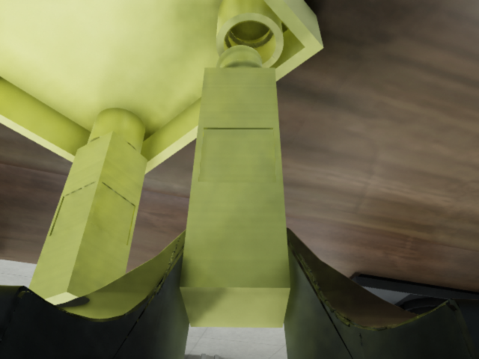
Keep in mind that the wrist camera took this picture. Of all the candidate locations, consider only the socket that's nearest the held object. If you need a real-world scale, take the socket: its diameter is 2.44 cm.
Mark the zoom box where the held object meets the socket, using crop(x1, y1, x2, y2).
crop(140, 10, 340, 210)
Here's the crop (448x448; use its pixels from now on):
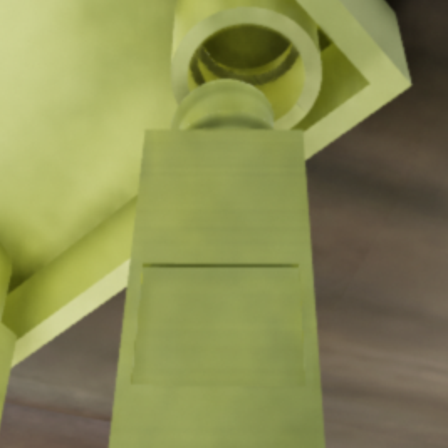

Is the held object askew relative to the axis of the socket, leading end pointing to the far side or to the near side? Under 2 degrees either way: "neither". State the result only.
neither

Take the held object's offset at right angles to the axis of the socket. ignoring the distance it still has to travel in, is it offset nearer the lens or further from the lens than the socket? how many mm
further from the lens, 9.1 mm

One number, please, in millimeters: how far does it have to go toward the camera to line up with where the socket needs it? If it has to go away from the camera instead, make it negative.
+9.1 mm

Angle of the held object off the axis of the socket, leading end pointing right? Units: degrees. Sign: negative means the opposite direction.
1

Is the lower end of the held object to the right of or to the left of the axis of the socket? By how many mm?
Left, 4.3 mm
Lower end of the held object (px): [226, 117]
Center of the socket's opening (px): [246, 78]
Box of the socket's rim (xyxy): [187, 23, 305, 128]
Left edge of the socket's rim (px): [186, 79]
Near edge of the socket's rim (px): [246, 23]
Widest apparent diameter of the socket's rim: 118 px
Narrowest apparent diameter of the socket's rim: 104 px
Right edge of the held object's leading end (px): [274, 117]
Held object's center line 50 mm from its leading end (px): [223, 277]
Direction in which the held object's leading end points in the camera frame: [0.01, -0.77, 0.64]
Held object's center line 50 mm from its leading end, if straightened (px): [226, 276]
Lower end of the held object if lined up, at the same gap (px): [246, 80]
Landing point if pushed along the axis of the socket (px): [226, 115]
